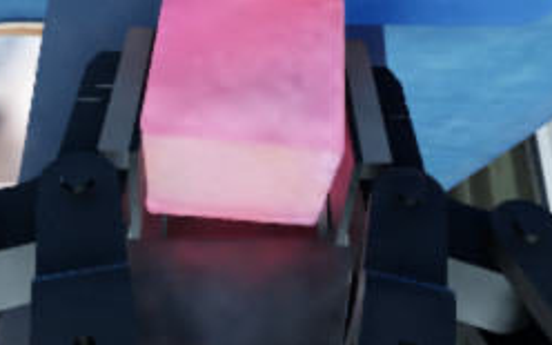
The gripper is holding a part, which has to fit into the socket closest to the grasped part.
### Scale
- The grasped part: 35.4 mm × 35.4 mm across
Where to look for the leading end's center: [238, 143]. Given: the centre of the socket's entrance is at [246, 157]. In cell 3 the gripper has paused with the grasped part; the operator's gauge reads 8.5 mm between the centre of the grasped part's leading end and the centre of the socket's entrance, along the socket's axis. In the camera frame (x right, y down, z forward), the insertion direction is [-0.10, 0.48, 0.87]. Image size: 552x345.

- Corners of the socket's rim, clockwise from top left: [171, 82], [321, 85], [327, 238], [161, 237]
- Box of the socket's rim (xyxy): [161, 82, 327, 238]
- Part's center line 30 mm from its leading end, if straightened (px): [244, 92]
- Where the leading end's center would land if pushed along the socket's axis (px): [237, 155]
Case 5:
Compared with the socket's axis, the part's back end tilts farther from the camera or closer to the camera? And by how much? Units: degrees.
Farther, 8°
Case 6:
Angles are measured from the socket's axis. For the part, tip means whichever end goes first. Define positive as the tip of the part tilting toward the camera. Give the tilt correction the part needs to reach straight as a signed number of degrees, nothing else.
-8
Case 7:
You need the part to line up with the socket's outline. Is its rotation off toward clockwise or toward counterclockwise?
It's off toward clockwise.
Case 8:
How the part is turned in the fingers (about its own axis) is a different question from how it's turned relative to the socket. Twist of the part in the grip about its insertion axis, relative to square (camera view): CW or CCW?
CW
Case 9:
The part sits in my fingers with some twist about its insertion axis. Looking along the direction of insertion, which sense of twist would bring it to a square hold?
Counterclockwise
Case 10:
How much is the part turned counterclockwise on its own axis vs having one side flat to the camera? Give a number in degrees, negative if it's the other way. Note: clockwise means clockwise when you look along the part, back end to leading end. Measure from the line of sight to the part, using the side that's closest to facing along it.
2
